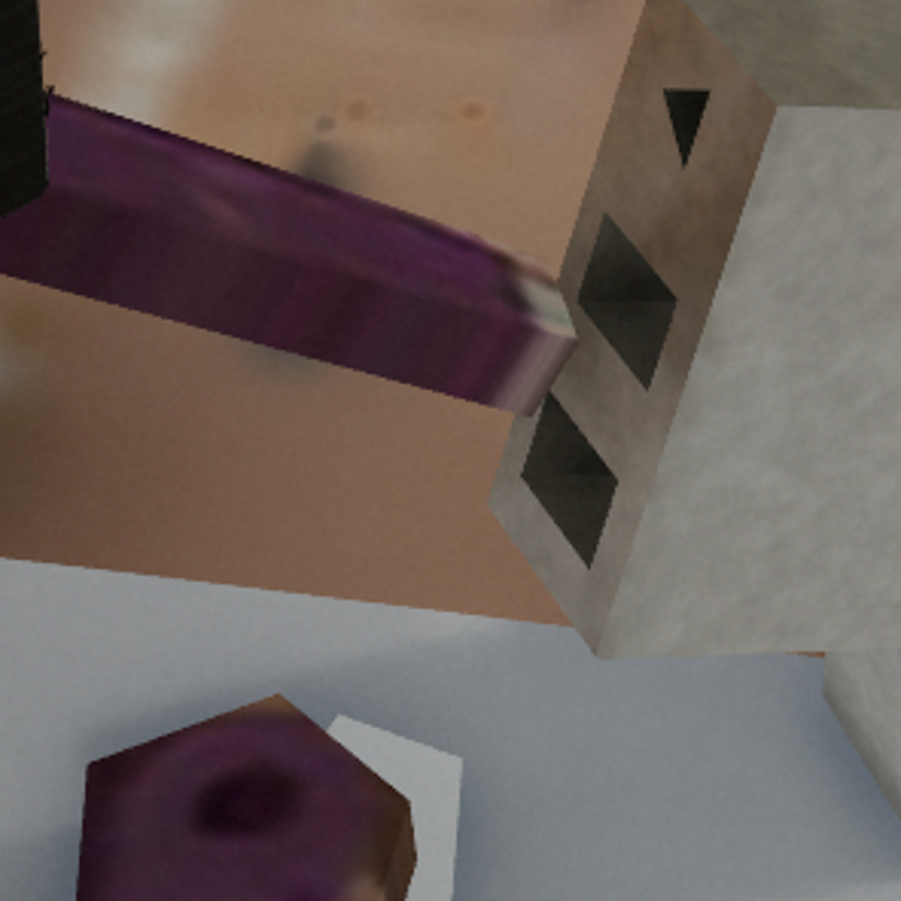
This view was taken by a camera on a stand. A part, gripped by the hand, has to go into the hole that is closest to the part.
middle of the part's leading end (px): (544, 338)
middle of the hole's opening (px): (626, 300)
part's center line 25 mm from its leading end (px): (308, 267)
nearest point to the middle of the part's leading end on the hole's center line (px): (567, 300)
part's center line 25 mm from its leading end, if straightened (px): (299, 337)
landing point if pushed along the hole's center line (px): (602, 339)

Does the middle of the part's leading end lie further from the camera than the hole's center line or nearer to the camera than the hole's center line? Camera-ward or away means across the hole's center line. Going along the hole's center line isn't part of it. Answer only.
further

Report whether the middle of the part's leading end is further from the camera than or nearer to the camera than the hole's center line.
further

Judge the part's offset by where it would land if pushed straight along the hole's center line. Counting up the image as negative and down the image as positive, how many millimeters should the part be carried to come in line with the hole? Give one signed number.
-3.6 mm

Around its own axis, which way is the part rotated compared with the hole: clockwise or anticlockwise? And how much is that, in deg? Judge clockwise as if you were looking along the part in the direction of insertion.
5° clockwise

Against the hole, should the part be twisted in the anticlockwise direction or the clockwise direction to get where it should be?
anticlockwise

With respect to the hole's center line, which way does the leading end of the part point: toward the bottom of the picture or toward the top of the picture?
down
